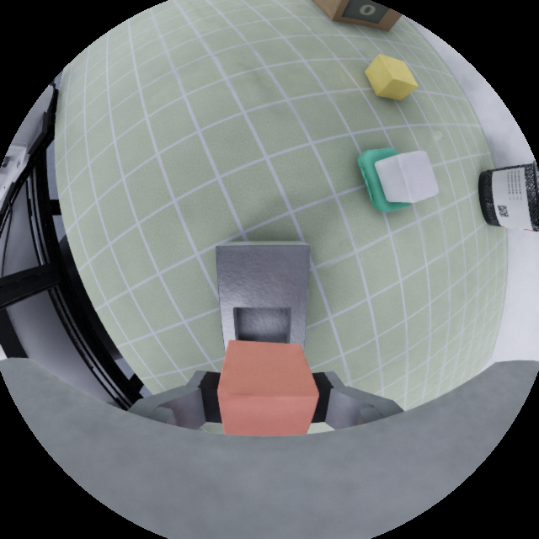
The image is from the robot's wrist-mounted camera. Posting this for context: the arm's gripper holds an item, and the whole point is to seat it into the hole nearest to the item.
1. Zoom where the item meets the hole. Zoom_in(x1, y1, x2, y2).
zoom_in(150, 260, 340, 450)
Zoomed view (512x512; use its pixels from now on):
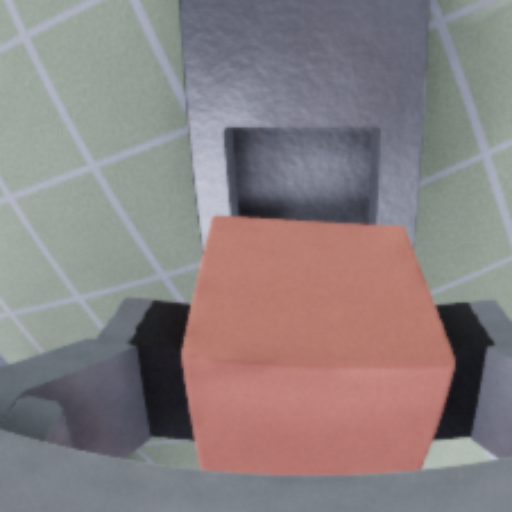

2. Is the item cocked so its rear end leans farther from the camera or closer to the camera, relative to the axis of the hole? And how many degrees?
closer, 0.7°

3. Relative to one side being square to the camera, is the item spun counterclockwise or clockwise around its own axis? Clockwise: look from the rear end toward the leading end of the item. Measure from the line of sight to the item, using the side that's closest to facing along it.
clockwise
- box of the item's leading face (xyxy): [211, 214, 406, 357]
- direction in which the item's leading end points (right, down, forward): [-0.03, -0.20, 0.98]
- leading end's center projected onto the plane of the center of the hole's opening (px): (302, 203)

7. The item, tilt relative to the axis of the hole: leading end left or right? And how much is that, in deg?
right, 0.5°

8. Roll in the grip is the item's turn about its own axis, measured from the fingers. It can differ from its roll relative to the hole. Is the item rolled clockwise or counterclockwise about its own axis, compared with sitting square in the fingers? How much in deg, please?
clockwise, 2.1°
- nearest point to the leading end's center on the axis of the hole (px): (306, 288)
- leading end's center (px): (305, 296)
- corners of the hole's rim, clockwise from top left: (223, 127), (381, 124), (375, 255), (234, 257)

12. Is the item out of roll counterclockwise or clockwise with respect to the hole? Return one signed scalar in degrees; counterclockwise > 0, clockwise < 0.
-3.7

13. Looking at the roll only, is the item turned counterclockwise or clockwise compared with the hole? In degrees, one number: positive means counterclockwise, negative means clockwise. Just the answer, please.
-3.7
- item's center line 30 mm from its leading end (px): (306, 419)

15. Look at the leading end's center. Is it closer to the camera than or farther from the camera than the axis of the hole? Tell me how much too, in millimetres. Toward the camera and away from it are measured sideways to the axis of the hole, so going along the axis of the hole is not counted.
farther, 2.0 mm

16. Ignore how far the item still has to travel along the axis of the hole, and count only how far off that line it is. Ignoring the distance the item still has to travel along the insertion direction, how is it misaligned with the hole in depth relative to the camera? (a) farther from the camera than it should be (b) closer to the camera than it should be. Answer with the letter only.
a
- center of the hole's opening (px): (303, 196)
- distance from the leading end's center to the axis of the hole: 2.0 mm
